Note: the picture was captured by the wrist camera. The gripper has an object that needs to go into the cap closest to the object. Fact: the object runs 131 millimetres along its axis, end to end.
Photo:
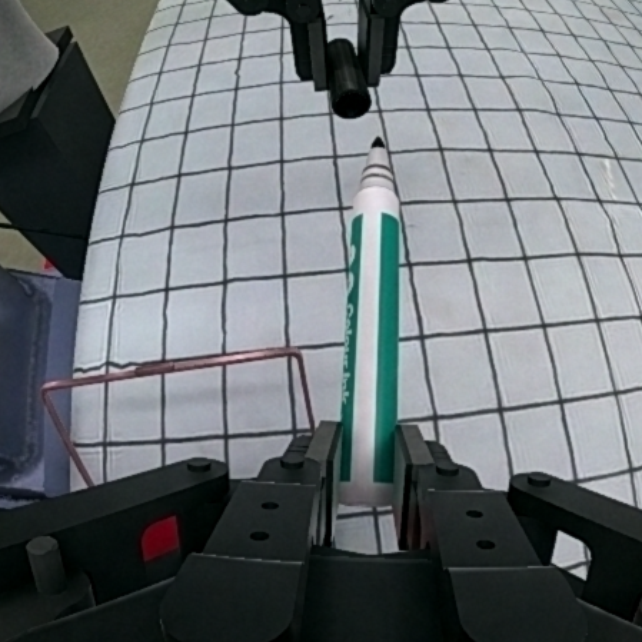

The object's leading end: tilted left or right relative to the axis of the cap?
right
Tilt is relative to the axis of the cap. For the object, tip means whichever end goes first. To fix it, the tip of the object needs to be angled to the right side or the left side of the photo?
It needs to be angled to the left side.
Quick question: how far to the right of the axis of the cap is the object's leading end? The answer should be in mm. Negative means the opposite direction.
7.1
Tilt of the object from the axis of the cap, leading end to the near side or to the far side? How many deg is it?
near side, 1 degree
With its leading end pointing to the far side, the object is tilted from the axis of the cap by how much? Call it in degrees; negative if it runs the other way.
-1
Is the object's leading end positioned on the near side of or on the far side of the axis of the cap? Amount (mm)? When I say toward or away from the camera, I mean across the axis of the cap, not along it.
far side, 4.6 mm
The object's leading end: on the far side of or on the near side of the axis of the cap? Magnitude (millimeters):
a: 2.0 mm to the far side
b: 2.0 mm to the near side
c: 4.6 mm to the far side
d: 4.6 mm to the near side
c
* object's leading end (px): (378, 137)
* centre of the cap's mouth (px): (351, 105)
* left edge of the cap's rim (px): (336, 108)
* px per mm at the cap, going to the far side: 1.8
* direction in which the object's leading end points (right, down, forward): [0.04, -0.96, 0.29]
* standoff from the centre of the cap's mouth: 17.4 mm
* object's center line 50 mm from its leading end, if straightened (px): (404, 242)
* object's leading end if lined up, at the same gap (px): (358, 133)
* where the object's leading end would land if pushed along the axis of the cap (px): (371, 109)
